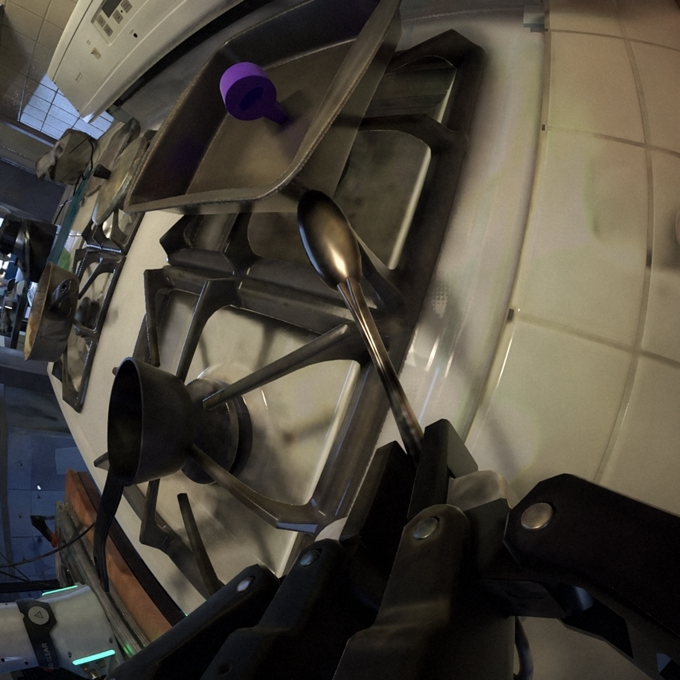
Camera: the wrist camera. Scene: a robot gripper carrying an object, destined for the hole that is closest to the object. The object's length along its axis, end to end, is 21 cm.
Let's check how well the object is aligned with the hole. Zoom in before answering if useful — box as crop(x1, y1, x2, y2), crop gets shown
crop(130, 50, 460, 380)
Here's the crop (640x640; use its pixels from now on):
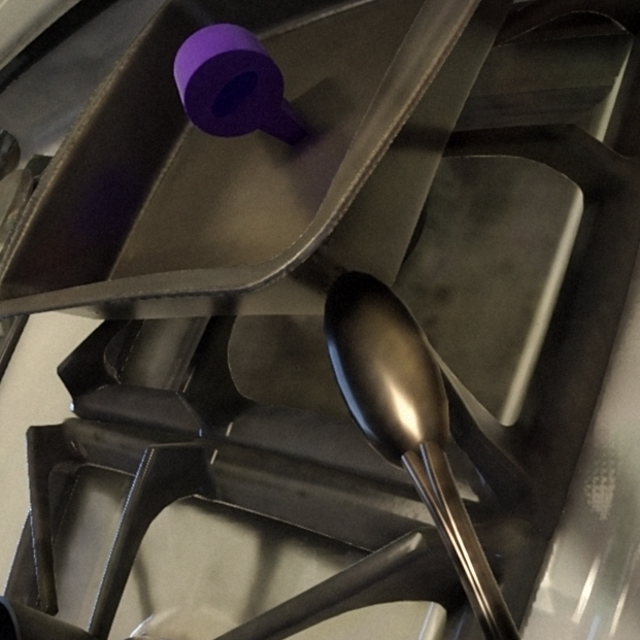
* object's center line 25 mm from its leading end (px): x=373, y=346
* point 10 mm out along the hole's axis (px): x=239, y=103
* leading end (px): x=339, y=277
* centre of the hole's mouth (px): x=234, y=94
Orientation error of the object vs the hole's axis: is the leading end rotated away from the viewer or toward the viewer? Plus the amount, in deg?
0°
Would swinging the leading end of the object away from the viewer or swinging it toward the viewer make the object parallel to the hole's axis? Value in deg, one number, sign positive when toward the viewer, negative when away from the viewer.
0
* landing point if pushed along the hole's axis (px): x=242, y=91
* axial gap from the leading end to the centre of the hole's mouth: 124.3 mm
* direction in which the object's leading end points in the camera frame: [-0.35, -0.84, 0.42]
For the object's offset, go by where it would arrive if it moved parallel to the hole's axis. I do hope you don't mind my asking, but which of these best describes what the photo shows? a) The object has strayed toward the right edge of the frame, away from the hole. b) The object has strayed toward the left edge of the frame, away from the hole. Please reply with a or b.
a
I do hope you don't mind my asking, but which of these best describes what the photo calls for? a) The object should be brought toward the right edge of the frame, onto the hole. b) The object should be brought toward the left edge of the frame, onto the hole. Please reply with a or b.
b
